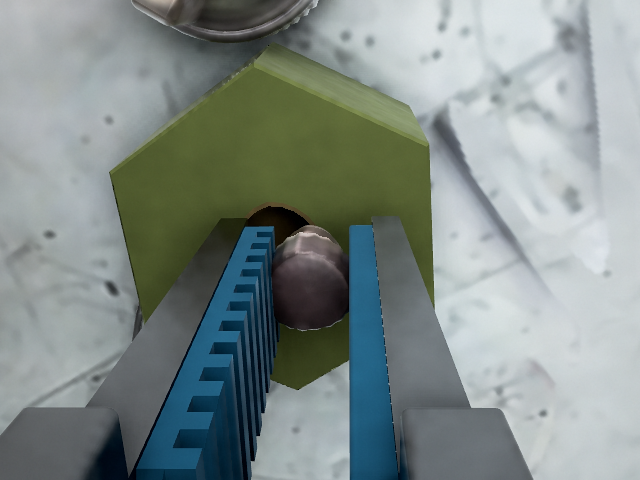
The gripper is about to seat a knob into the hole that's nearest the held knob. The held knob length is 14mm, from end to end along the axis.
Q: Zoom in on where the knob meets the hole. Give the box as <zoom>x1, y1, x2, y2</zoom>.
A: <zoom>210, 70, 510, 370</zoom>
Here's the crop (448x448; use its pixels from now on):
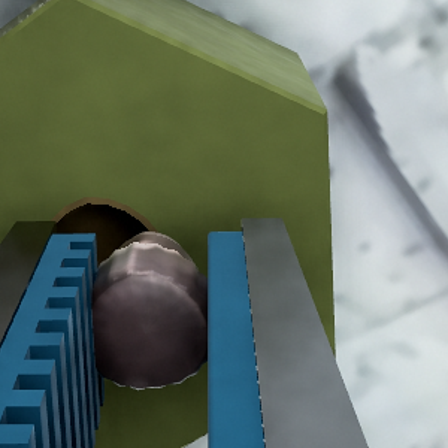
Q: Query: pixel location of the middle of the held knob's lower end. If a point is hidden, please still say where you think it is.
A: (153, 265)
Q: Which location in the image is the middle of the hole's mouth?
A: (101, 261)
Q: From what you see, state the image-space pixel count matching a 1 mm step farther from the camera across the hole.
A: 8.7
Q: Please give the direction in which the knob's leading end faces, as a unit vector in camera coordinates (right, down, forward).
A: [0.03, -0.39, 0.92]
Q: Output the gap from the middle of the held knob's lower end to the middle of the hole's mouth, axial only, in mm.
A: 7 mm
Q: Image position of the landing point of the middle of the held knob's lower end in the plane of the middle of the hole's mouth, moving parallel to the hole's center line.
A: (155, 238)
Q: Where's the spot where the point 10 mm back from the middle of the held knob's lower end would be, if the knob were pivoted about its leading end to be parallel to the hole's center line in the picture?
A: (148, 311)
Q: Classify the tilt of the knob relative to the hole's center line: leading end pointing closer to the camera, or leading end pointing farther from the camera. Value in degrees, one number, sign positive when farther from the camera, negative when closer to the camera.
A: -0.1
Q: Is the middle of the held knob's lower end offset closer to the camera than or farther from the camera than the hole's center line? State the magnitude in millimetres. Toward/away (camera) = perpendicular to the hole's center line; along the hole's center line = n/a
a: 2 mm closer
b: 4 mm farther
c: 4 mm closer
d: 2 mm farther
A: c
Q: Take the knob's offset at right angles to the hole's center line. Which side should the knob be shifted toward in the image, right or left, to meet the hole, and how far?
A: Left, 5 mm
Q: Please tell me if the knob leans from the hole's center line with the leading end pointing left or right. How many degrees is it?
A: Right, 0.4°
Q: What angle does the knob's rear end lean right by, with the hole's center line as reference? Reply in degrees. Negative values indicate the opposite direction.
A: -0.4
